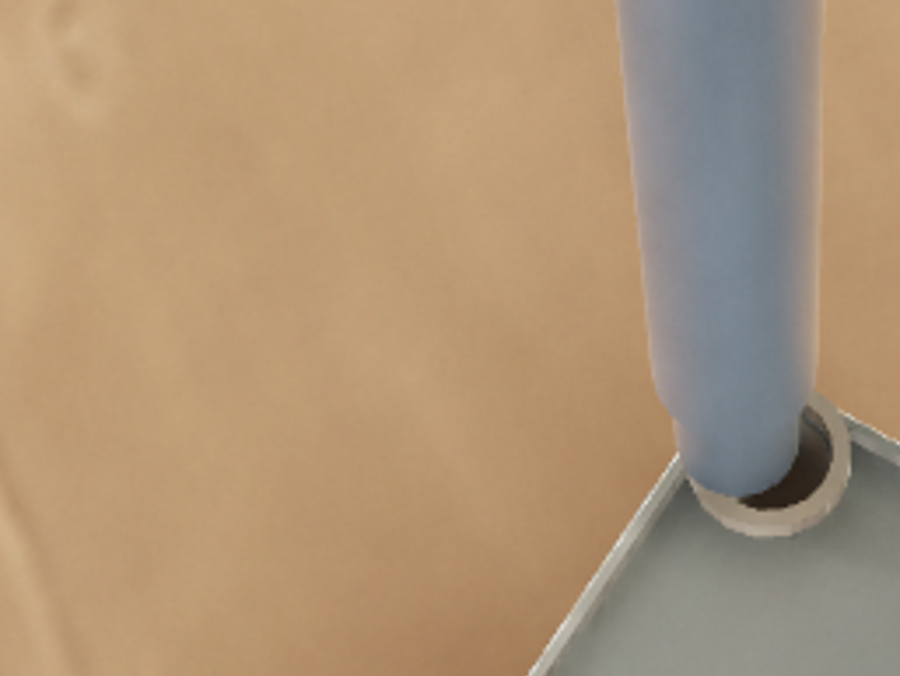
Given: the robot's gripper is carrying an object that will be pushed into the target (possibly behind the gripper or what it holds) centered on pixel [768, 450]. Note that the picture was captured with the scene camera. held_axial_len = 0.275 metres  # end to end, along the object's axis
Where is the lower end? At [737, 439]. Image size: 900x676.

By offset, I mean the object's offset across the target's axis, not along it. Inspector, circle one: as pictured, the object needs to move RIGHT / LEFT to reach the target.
Right
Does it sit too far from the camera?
Yes.
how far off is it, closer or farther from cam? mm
farther, 1.2 mm
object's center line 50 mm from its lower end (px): [728, 211]
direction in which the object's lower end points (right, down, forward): [0.10, 0.38, 0.92]
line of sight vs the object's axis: 23°
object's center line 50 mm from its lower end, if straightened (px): [722, 214]
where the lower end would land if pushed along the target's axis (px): [737, 441]
